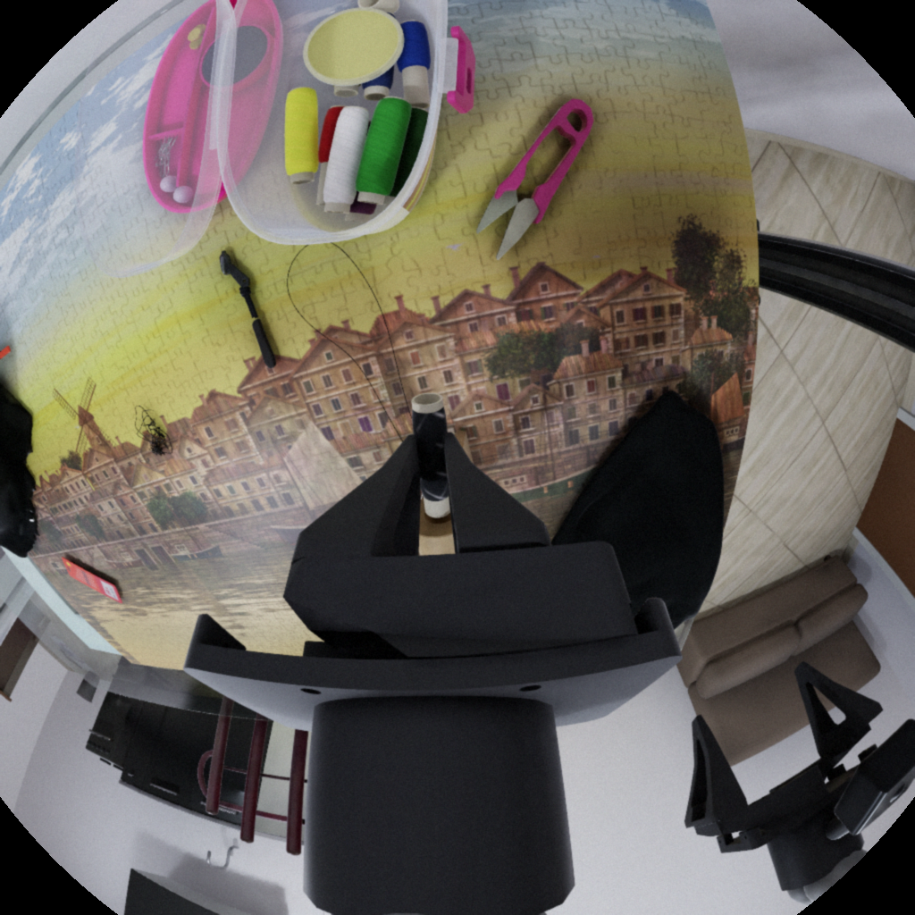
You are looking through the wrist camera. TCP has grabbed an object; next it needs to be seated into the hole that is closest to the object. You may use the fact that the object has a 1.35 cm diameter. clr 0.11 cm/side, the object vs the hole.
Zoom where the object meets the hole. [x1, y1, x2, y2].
[340, 400, 520, 580]
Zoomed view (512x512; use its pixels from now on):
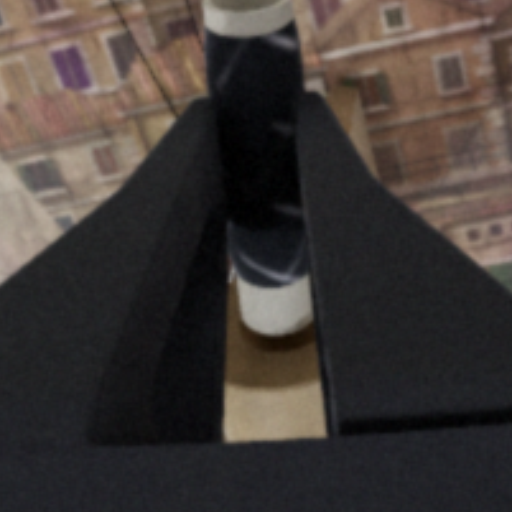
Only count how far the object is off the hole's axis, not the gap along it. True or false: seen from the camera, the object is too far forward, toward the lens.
True
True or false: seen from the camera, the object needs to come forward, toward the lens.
False
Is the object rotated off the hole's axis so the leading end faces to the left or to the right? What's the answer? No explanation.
left
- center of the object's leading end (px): (279, 310)
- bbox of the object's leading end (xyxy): [241, 287, 316, 334]
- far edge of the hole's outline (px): (278, 289)
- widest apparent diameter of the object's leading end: 75 px
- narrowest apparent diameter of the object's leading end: 48 px
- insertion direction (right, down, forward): [0.21, 0.82, 0.53]
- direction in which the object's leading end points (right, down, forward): [0.05, 0.85, 0.53]
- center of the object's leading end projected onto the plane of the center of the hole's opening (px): (284, 326)
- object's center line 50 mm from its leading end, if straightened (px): (188, 20)
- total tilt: 9.1°
